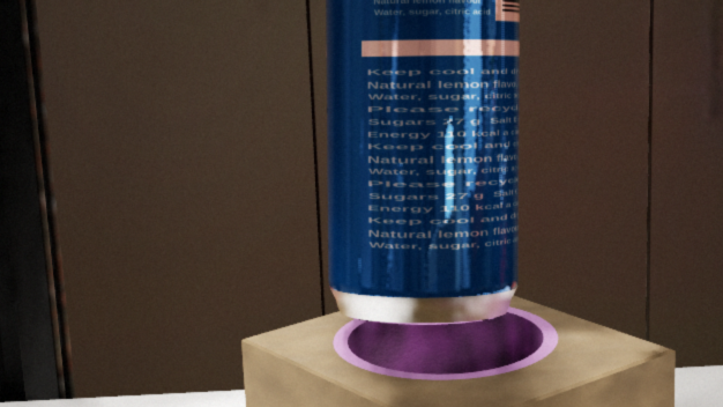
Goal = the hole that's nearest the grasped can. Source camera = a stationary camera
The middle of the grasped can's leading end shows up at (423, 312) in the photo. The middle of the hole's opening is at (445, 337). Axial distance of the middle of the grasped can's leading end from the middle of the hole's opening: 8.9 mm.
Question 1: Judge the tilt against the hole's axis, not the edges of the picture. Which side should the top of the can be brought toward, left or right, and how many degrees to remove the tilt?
Left, 1.5°
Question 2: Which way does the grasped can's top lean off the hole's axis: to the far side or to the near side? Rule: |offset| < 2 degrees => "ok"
Far side
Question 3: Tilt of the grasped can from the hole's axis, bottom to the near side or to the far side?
Near side
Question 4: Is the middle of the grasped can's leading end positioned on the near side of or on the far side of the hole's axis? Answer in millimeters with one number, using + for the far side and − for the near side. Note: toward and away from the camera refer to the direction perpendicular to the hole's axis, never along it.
-3.5
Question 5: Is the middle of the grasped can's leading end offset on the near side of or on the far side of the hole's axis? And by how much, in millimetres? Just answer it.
Near side, 3.5 mm
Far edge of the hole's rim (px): (443, 305)
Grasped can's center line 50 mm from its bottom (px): (422, 130)
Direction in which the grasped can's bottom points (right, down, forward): [0.01, 0.99, 0.10]
